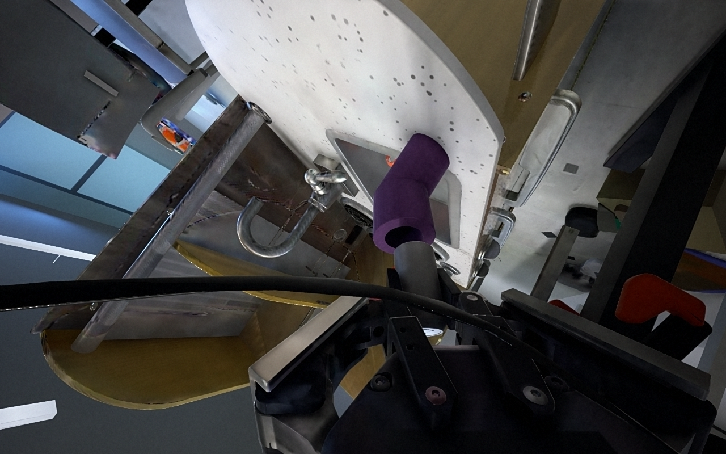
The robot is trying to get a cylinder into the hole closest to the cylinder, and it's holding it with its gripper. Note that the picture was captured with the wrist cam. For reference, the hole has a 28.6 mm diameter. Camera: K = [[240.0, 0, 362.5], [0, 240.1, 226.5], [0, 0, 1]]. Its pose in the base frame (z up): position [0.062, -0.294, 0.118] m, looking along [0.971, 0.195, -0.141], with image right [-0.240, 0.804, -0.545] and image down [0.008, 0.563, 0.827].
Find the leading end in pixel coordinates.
(413, 250)

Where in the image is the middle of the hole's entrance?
(403, 238)

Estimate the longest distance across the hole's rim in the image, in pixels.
38 px

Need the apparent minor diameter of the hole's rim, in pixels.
23 px

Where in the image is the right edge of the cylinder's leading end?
(432, 248)

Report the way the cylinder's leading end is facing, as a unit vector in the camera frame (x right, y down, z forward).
[0.01, -0.81, 0.58]

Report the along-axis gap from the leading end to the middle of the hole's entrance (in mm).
13.4 mm

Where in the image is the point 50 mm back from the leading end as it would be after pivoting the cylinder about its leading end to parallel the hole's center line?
(421, 322)

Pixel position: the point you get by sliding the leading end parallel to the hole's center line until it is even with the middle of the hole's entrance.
(411, 234)

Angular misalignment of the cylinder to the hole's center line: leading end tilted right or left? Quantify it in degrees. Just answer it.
0°

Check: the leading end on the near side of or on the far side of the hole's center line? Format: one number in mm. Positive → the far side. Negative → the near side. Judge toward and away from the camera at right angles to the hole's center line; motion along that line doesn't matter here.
-3.4

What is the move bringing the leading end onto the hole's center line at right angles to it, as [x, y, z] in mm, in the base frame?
[4.7, -1.7, 4.4]

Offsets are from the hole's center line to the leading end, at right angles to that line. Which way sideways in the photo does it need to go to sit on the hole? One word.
left

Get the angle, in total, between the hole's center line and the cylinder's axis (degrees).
4°
